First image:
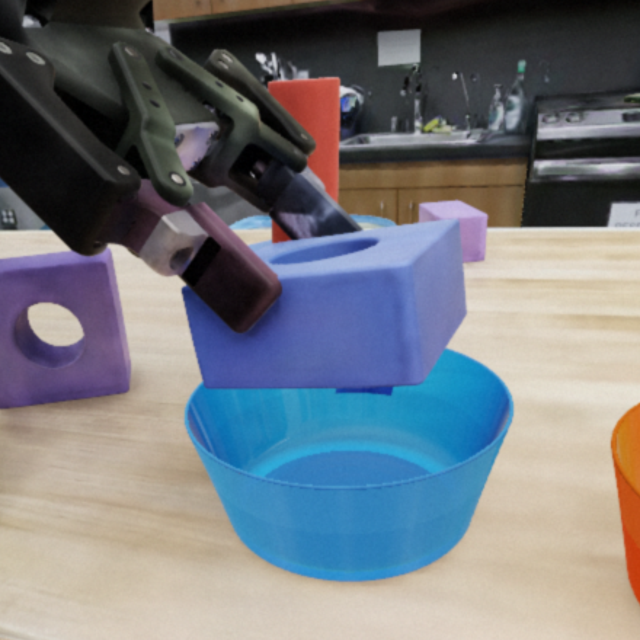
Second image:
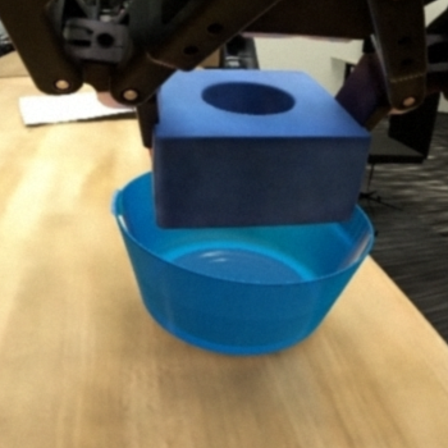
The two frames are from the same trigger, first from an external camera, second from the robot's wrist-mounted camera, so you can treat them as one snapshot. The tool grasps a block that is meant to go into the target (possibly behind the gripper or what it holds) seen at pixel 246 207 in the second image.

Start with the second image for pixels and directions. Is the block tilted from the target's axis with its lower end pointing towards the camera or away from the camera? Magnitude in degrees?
away, 9°
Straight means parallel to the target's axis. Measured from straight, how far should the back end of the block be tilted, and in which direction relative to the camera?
9°, away from the camera
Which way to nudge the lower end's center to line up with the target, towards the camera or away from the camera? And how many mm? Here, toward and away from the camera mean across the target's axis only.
away, 3.0 mm
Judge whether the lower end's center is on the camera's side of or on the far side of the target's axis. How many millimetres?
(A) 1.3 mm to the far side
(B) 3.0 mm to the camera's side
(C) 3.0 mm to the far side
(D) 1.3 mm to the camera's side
B
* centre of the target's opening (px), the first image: [343, 398]
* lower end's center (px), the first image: [342, 351]
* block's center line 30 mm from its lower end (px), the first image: [329, 271]
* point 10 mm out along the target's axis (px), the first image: [343, 373]
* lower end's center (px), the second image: [240, 176]
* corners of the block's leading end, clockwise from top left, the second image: [151, 139], [297, 138], [353, 225], [151, 232]
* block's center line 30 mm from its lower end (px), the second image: [245, 112]
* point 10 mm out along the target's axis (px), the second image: [249, 187]
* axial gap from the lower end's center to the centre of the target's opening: 16.3 mm
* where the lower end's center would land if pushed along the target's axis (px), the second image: [236, 209]
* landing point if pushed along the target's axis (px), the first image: [343, 391]
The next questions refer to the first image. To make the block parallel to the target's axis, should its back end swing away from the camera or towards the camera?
towards
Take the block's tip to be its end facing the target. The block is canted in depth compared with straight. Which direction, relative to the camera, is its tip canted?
Toward the camera
